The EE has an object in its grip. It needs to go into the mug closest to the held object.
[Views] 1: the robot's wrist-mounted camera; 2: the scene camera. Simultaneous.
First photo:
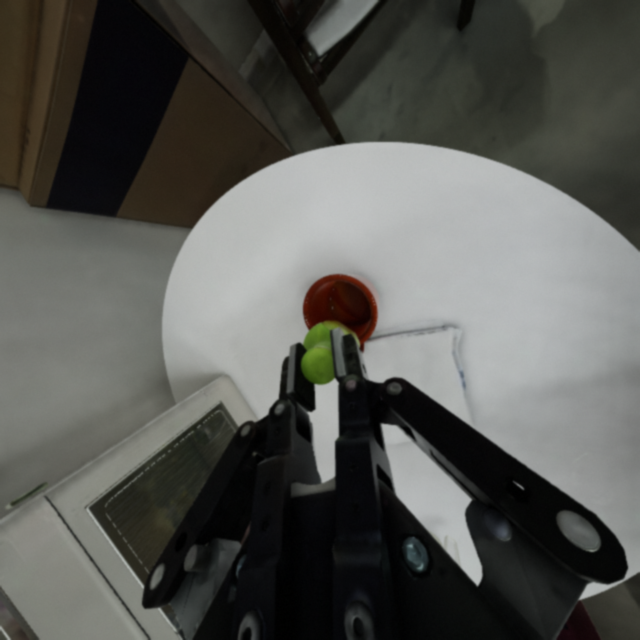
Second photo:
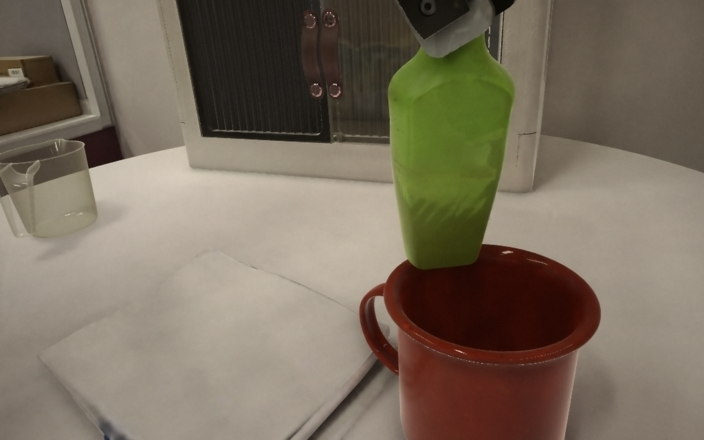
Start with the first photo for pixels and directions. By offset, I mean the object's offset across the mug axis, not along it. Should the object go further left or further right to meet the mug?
left
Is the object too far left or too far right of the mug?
right
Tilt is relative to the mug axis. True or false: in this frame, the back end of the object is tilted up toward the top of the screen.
True
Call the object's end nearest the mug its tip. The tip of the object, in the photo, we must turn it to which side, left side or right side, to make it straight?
right
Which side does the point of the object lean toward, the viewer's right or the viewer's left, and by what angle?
The viewer's left, 9°
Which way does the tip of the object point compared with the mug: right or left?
Left
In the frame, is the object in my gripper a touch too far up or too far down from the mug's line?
down
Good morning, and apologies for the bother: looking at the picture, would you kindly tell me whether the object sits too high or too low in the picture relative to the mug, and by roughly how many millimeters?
Too low, by 19.6 mm
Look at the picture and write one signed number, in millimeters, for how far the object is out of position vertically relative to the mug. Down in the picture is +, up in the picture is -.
+19.6 mm
